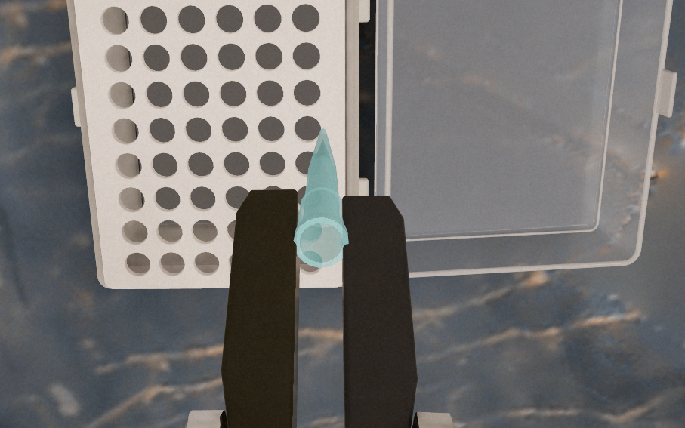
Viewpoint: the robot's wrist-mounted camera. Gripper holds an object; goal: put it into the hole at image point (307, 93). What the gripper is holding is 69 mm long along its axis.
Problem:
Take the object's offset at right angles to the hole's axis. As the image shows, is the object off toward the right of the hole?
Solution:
Yes
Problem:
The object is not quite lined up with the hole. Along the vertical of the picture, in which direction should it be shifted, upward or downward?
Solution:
Upward
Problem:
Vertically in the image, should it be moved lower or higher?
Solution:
Higher
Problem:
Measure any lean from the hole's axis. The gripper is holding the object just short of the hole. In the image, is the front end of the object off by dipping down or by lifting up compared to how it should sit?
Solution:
up
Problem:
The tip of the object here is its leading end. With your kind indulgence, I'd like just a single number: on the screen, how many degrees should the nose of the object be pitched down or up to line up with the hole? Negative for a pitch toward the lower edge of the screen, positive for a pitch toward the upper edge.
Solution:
-2°
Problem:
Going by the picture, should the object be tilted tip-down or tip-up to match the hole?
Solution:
tip-down
